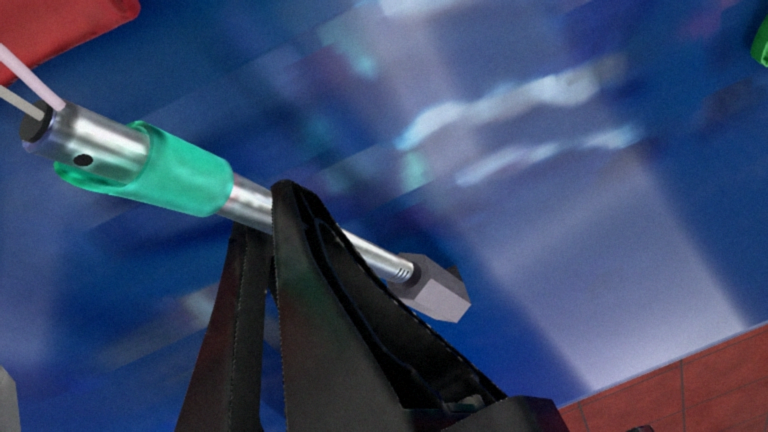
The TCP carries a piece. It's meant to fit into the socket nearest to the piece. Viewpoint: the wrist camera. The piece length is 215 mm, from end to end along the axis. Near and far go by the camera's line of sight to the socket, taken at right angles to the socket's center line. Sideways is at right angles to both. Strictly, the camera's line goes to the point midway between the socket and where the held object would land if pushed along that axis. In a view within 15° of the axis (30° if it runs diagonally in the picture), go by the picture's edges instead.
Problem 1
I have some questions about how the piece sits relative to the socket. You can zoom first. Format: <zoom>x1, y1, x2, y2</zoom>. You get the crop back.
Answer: <zoom>350, 230, 450, 330</zoom>
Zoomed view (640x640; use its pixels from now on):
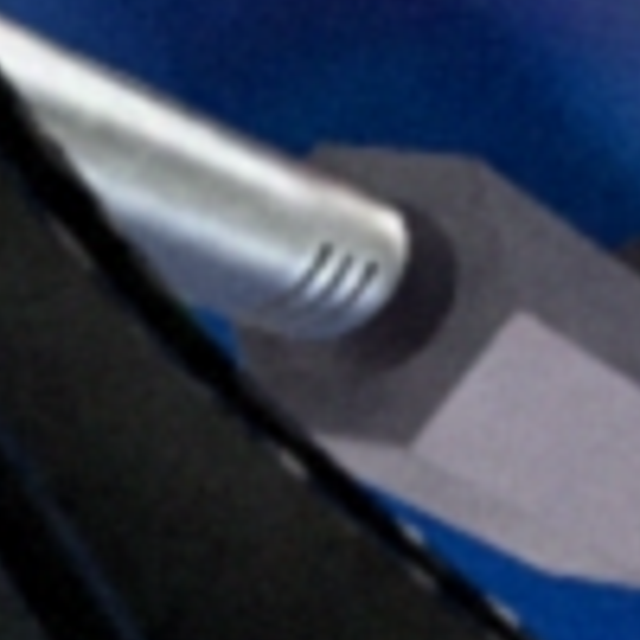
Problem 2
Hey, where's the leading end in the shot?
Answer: [335, 264]
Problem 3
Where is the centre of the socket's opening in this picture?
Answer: [363, 291]
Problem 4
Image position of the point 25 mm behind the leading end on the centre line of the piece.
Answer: [116, 173]
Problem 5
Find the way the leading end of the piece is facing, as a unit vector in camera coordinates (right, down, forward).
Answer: [0.48, 0.27, 0.83]
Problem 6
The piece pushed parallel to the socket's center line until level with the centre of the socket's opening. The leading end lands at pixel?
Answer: [387, 296]
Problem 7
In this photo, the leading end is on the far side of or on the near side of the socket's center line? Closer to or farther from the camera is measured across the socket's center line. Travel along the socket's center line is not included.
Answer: near side
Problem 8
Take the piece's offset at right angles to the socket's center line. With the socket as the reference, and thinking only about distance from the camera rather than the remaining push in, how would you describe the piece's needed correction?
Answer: Further from the camera
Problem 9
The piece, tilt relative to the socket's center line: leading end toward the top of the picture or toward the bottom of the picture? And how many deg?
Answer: up, 4°
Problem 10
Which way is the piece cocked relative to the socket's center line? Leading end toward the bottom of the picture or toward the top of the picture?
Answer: up
